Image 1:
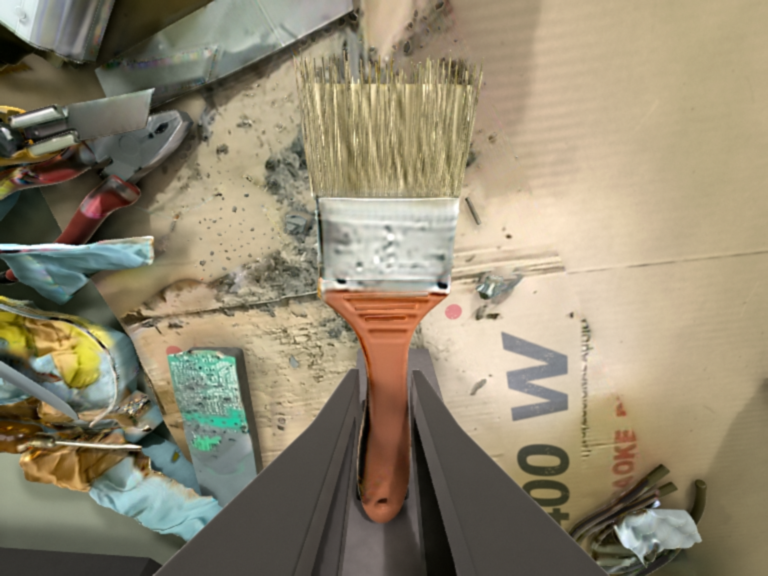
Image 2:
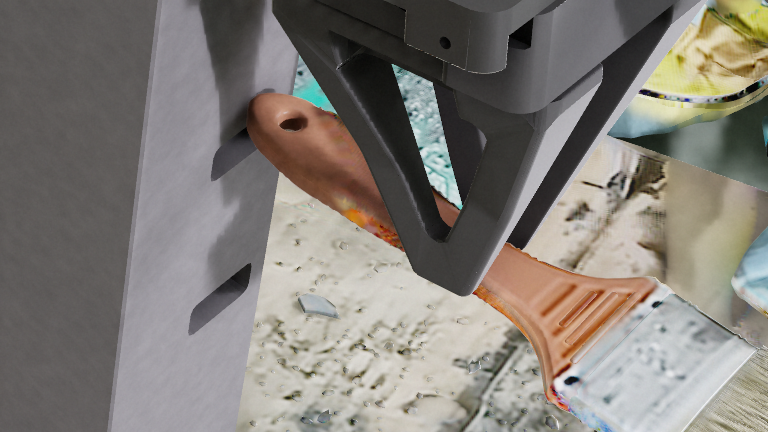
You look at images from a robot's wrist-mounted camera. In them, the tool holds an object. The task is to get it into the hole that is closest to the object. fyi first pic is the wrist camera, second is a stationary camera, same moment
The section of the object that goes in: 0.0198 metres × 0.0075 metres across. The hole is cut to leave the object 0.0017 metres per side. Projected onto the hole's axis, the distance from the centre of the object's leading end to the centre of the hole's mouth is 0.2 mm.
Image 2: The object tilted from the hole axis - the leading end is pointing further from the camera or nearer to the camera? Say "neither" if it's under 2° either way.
neither
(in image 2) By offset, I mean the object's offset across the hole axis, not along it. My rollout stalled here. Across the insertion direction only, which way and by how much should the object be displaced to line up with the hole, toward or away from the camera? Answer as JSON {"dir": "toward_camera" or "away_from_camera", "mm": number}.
{"dir": "away_from_camera", "mm": 8.6}
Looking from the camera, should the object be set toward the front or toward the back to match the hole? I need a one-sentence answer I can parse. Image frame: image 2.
It should be set toward the back.
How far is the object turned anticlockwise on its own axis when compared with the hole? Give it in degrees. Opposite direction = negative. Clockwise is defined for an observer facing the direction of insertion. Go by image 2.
5.1
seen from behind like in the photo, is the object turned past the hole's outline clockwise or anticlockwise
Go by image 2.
anticlockwise
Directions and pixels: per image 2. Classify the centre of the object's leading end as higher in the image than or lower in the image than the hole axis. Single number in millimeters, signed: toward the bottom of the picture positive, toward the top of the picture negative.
-8.2
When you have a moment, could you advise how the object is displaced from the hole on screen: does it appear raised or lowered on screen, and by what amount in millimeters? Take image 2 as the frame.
Raised, 8.2 mm
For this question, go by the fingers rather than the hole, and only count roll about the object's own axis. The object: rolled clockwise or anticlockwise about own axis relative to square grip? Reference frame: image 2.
anticlockwise
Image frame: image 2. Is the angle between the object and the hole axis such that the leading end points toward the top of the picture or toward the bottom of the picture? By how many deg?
0.7° up
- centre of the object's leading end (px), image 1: (382, 515)
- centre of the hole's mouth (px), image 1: (382, 488)
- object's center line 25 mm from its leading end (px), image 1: (383, 469)
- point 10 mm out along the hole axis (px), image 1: (382, 471)
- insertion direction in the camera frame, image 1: [-0.01, 0.94, 0.35]
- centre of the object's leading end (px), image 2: (251, 105)
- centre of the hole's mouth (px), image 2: (244, 143)
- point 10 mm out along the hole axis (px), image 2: (278, 165)
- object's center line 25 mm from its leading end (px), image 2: (338, 162)
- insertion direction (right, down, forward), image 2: [-0.79, -0.51, 0.35]
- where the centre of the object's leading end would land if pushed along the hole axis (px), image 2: (250, 105)
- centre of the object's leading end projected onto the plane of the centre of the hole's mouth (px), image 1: (382, 516)
